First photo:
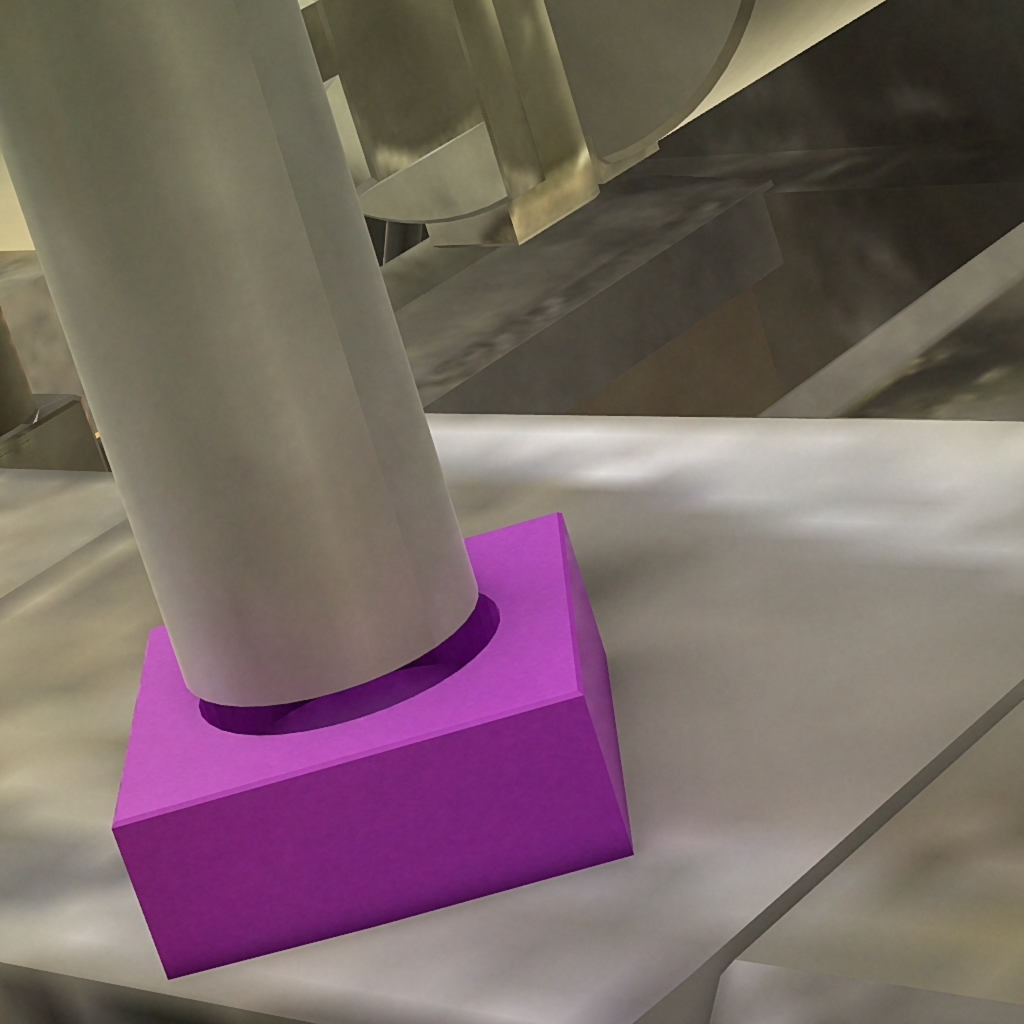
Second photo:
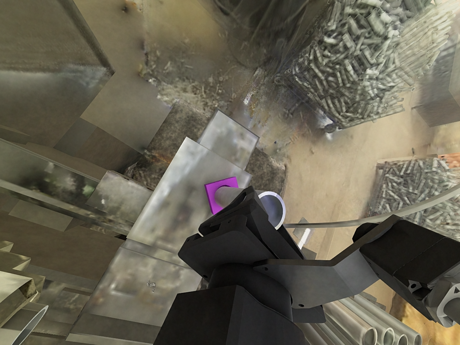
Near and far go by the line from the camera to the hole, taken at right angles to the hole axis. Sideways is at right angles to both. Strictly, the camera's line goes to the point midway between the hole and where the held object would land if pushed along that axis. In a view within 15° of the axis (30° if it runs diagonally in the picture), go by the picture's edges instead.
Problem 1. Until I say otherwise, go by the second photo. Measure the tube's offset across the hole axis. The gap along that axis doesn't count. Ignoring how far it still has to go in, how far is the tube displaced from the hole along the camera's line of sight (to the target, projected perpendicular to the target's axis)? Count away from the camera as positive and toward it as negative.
-1.9 mm
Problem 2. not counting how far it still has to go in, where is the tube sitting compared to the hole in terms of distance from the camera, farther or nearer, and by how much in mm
nearer, 1.9 mm
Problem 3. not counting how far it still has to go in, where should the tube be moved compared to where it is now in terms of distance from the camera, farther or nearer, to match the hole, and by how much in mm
farther, 1.9 mm
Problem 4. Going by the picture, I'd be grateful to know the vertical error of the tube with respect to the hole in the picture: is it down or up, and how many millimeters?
Down, 3.9 mm
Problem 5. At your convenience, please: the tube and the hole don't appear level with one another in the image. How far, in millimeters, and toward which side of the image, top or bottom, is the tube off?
Toward the bottom, 3.9 mm
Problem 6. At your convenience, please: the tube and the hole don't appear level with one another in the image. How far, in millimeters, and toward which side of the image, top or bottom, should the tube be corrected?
Toward the top, 3.9 mm
